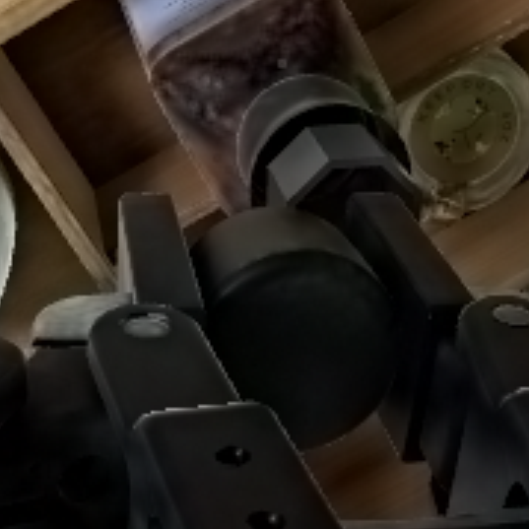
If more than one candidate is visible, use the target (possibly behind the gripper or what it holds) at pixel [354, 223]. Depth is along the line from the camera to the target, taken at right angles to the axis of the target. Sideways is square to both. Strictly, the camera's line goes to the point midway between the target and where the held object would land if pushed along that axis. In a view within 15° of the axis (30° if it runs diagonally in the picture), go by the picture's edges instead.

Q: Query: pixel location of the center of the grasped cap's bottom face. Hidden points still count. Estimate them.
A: [268, 301]
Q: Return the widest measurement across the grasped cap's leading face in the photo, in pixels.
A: 200
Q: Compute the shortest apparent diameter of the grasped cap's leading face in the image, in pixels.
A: 179
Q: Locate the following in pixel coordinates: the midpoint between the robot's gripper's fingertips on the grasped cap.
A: [252, 257]
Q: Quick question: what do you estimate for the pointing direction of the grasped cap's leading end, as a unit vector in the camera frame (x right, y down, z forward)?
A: [-0.03, -0.24, 0.97]
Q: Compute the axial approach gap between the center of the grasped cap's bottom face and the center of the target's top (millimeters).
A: 17
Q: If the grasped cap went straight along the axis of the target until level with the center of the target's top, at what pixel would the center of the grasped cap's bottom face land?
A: [246, 247]
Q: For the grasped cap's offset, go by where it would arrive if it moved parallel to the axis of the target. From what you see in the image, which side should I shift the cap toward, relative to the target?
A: The right
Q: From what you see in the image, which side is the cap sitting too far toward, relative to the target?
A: The left
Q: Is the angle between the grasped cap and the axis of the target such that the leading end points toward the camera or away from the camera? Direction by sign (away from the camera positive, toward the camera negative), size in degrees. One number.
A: 4.9
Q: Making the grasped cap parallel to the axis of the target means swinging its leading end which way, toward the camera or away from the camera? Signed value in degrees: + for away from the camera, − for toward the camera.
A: -4.9
